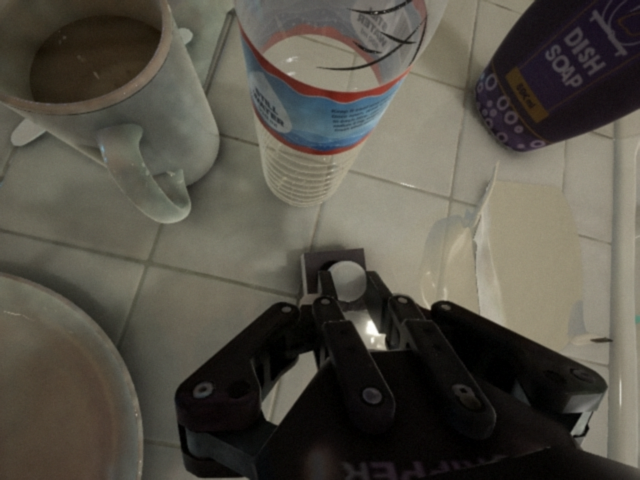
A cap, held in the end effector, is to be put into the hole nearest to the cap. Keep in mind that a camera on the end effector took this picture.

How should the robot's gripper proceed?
Shift the cap 5.0 mm to the left and 0.7 mm toward the top of the picture. Then slide it straight in.
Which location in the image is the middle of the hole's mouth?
(335, 279)
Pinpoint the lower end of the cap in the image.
(344, 280)
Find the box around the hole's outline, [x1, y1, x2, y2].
[316, 259, 355, 300]
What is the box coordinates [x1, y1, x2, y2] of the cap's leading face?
[324, 261, 363, 300]
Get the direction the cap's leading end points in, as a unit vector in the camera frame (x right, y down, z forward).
[-0.11, 0.14, 0.98]
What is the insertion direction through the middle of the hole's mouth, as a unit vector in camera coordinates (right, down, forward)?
[-0.14, 0.15, 0.98]
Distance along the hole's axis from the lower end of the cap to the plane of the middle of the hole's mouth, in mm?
Unclear from nearly end-on: roughly 0 to 15 mm. A side view would help.
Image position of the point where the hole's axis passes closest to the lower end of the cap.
(336, 279)
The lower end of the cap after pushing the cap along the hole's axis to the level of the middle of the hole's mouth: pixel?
(343, 280)
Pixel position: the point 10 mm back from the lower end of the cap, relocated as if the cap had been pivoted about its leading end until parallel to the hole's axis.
(347, 280)
